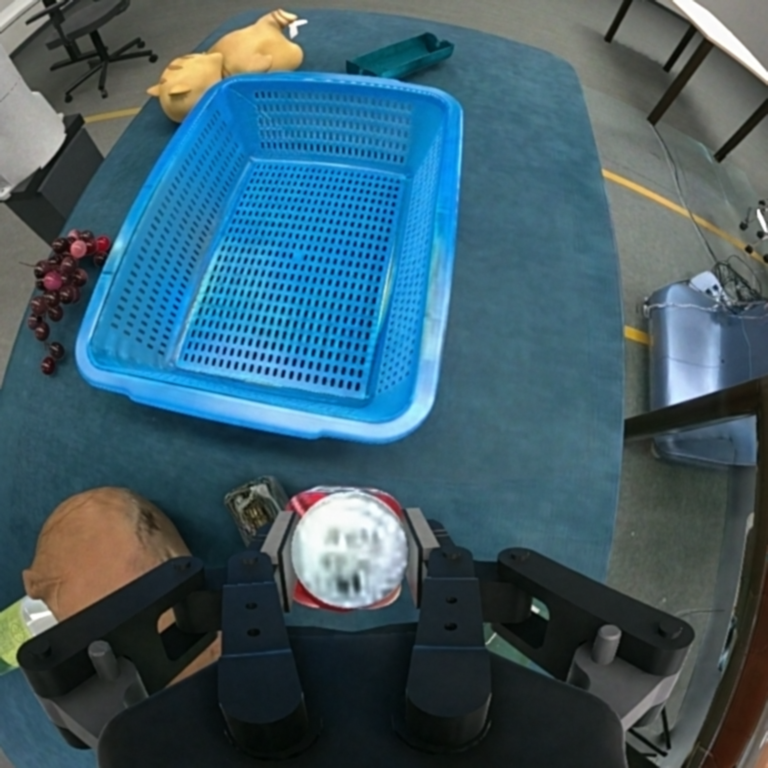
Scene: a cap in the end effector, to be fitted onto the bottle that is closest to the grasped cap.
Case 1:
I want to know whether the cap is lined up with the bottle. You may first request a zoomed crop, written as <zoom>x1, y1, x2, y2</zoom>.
<zoom>230, 400, 470, 640</zoom>
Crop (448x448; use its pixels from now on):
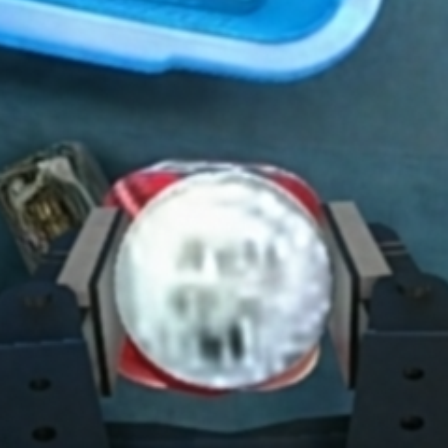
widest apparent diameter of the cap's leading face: 203 px
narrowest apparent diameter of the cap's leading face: 193 px
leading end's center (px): (225, 270)
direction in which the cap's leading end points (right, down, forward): [-0.07, 0.22, 0.97]

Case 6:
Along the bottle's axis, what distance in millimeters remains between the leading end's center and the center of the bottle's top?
Hard to tell when looking along the axis: probably 0 to 14 mm. A side view would settle it.

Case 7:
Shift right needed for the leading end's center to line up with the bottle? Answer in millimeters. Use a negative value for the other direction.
-4.2

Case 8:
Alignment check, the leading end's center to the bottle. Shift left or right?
left
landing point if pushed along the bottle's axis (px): (226, 265)

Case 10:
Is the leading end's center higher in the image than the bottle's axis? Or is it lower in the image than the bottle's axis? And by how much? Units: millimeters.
higher, 11.7 mm

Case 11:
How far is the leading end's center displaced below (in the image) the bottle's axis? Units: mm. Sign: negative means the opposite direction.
-11.7
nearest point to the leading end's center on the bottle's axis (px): (204, 326)
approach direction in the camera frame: [-0.07, 0.24, 0.97]
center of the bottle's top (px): (205, 320)
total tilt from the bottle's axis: 1 degree
